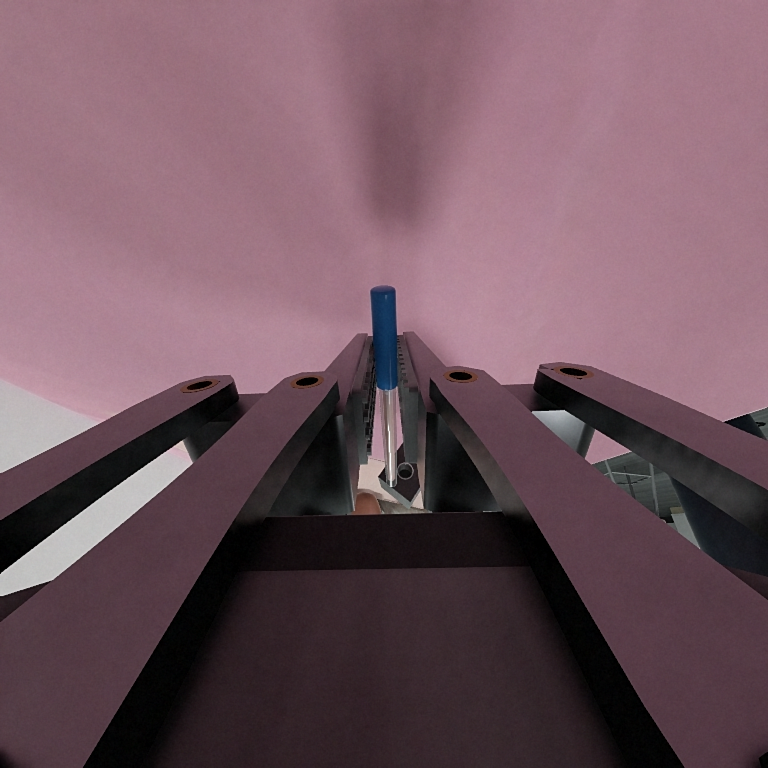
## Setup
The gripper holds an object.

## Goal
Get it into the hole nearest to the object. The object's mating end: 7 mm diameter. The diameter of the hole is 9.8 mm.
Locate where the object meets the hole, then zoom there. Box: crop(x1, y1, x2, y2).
crop(340, 420, 440, 520)
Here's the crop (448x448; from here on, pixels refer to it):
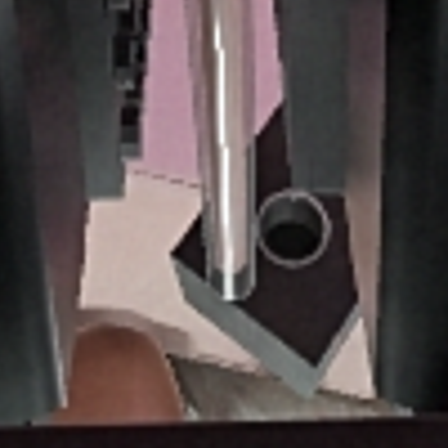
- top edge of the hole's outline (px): (290, 194)

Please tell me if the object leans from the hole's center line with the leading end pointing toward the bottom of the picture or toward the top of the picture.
down
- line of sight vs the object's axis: 29°
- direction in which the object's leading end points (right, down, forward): [0.04, 0.77, 0.63]
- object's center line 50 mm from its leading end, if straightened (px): (218, 183)

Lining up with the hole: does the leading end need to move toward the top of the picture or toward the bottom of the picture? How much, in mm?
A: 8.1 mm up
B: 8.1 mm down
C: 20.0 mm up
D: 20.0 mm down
A

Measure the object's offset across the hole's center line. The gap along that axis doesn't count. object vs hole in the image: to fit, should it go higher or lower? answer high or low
high
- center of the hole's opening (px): (292, 227)
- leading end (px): (231, 281)
